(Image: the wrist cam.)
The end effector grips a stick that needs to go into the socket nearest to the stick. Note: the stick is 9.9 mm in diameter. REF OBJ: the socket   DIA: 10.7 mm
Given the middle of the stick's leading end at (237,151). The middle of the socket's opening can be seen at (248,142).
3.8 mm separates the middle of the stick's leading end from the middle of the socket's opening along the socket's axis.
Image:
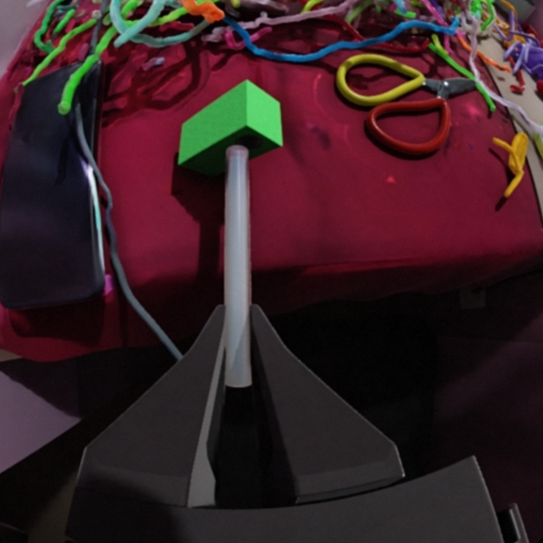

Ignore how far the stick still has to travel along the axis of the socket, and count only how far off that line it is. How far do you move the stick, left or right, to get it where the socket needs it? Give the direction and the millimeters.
5.2 mm right

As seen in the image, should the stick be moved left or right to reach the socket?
Right
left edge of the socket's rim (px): (236,142)
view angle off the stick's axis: 55 degrees

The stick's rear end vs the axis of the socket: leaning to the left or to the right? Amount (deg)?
1 degree right

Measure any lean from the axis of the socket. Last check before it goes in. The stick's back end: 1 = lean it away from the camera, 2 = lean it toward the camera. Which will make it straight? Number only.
1

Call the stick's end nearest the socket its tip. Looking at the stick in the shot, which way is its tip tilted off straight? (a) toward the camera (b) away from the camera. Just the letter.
b
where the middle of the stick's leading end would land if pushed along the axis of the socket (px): (237,144)

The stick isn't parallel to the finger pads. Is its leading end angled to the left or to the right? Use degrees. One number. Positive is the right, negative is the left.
0
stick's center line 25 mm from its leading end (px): (237,201)
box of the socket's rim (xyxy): [237, 136, 260, 148]
